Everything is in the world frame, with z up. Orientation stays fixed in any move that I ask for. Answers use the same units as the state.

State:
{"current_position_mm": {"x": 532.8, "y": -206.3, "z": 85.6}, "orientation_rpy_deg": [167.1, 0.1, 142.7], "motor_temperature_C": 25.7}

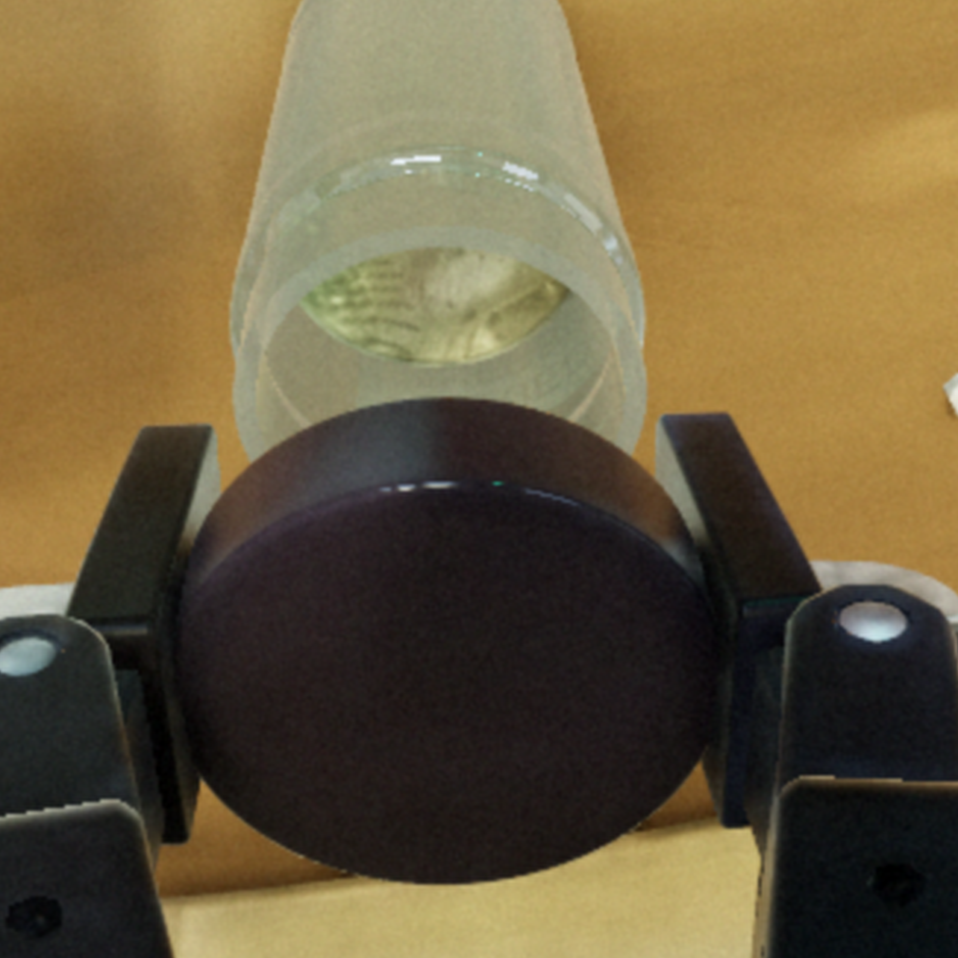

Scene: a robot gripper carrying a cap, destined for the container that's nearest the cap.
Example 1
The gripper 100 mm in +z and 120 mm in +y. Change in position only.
{"x": 0.0, "y": 120.0, "z": 100.0}
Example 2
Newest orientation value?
[167.1, 0.1, 142.7]
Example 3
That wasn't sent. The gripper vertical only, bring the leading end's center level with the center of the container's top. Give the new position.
{"x": 532.8, "y": -206.3, "z": 66.4}
